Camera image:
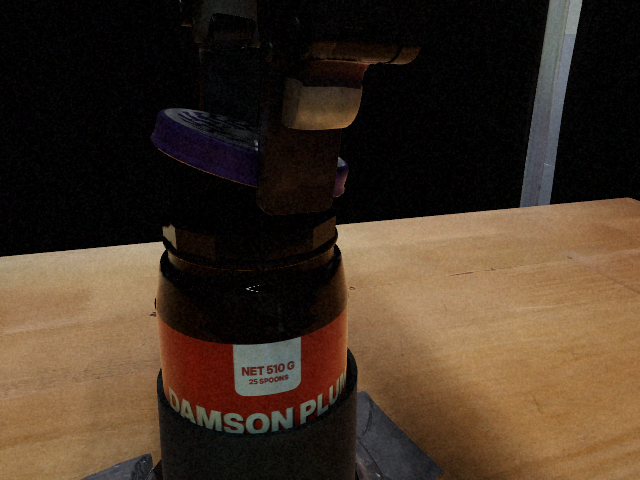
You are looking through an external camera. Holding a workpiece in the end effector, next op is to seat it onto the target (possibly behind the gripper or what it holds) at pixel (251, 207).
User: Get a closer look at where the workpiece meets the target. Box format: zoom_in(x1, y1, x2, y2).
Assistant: zoom_in(20, 0, 370, 350)
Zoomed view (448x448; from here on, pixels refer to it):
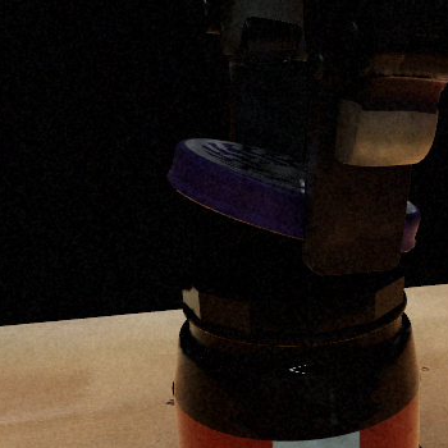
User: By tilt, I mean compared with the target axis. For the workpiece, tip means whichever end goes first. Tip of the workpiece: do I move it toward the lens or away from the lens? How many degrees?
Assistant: Away from the lens, 2.1°
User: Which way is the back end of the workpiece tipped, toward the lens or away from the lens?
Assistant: Away from the lens
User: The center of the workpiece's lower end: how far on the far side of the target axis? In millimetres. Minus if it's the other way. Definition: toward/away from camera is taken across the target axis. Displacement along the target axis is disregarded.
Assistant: 2.5
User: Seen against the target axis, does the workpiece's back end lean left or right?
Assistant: Right
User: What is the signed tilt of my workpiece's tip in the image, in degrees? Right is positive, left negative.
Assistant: -16.4°
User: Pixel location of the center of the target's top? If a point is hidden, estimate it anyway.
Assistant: (295, 265)
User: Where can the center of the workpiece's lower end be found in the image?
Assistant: (295, 209)
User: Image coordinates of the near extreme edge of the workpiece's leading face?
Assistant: (298, 239)
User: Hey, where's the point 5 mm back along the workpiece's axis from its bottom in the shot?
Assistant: (300, 192)
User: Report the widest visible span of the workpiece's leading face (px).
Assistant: 257 px
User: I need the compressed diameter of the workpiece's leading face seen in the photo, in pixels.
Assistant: 47 px
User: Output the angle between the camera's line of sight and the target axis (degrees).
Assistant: 72.2°
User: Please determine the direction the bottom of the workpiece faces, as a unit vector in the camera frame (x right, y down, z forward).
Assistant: [-0.29, 0.91, 0.28]
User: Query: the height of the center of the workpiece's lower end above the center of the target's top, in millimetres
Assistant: 14.8 mm
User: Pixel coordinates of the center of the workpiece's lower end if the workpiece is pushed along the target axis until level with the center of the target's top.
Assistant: (297, 262)
